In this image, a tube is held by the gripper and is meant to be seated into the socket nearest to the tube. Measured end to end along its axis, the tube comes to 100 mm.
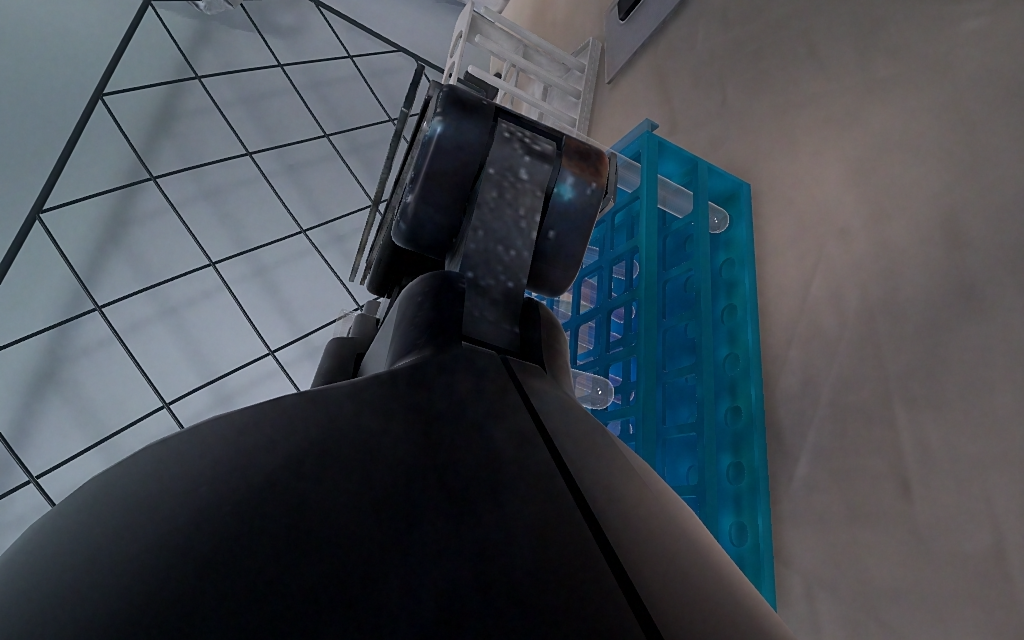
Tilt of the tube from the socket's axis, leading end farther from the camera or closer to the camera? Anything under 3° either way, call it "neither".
neither

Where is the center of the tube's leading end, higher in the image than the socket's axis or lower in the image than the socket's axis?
Lower

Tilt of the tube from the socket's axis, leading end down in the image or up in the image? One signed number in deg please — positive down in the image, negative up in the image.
-1

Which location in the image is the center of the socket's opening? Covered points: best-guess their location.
(619,383)

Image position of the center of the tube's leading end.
(610,396)

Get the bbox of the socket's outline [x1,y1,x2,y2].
[602, 353, 636, 412]

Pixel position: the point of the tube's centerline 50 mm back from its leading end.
(488,365)

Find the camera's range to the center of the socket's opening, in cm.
22.1 cm

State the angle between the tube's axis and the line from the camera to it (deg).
54°

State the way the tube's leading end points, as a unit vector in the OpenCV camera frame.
[0.87, 0.26, 0.42]

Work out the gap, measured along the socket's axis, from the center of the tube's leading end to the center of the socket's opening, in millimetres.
2.4 mm

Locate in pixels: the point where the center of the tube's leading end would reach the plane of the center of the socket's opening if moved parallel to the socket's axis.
(615,397)
